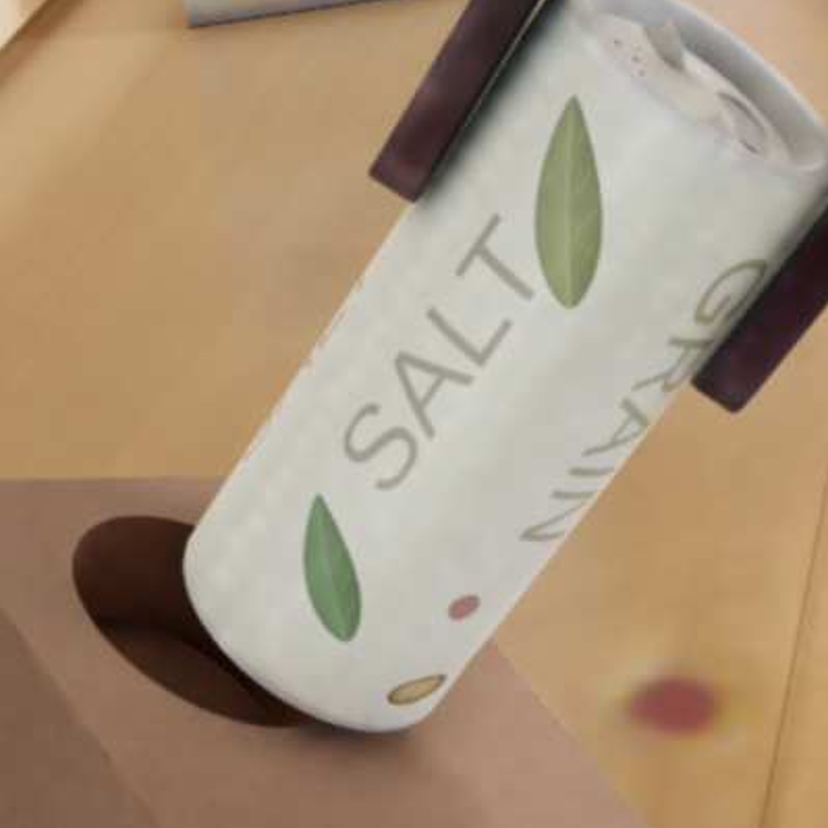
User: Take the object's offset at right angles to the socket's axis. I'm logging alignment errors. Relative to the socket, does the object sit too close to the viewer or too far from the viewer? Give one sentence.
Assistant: It sits too far from the viewer.

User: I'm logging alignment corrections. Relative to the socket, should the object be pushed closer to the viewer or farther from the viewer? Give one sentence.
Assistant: It should be pushed closer to the viewer.

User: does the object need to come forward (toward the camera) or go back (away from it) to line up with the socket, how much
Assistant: forward, 5.3 mm

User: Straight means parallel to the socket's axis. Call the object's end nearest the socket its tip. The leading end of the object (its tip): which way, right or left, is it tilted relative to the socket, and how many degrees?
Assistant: Left, 3°

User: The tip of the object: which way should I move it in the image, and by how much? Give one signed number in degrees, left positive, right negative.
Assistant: -3°

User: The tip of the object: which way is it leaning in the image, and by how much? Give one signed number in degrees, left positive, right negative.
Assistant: 3°

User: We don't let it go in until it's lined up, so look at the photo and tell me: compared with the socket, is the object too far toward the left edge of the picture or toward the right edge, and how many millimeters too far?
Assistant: Toward the right edge, 11.7 mm

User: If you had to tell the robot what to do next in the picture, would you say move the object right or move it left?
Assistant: I'd say move it left.

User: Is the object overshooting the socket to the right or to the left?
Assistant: right
